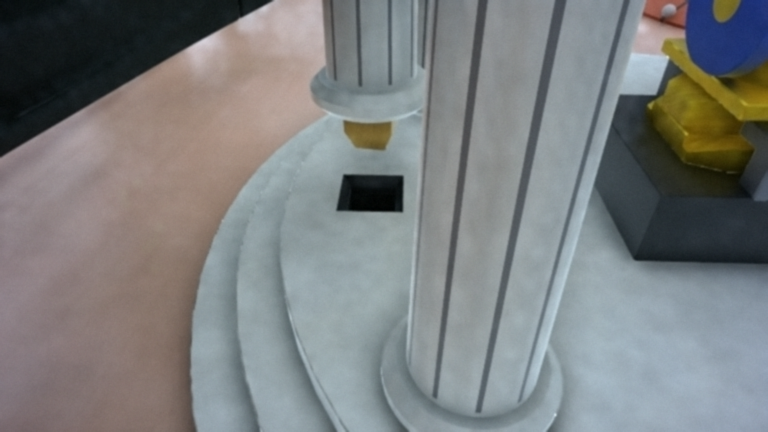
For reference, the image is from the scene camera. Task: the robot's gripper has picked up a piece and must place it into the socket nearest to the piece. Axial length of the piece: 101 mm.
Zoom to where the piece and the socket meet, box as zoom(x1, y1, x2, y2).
zoom(230, 0, 540, 310)
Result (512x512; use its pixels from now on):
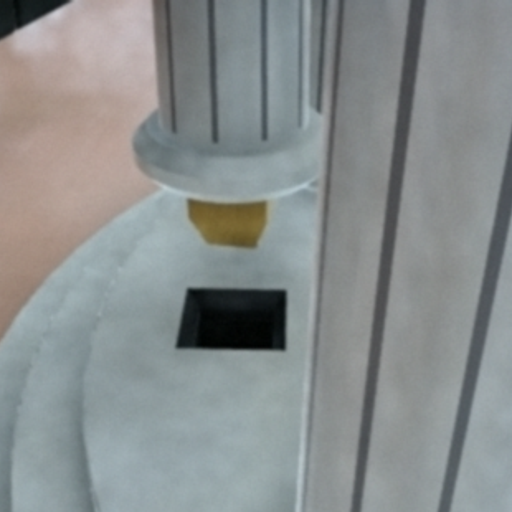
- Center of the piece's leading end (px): (236, 235)
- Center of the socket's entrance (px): (233, 317)
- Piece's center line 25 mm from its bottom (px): (232, 58)
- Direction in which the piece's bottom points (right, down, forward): [0.01, 0.79, 0.61]
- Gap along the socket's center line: 10 mm
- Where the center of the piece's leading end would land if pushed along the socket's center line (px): (237, 292)
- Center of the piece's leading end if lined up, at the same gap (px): (232, 259)
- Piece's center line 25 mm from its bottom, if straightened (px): (232, 59)
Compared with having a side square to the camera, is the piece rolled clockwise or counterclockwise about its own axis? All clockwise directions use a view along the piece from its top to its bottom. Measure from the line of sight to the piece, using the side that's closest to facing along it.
Clockwise
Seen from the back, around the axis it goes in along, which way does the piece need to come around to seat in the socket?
Counterclockwise
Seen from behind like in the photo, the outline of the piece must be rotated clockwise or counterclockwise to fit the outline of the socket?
counterclockwise
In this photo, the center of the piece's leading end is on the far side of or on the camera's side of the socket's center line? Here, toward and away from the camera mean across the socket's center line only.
Far side
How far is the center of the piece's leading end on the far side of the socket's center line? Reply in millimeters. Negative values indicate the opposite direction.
6
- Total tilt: 0°
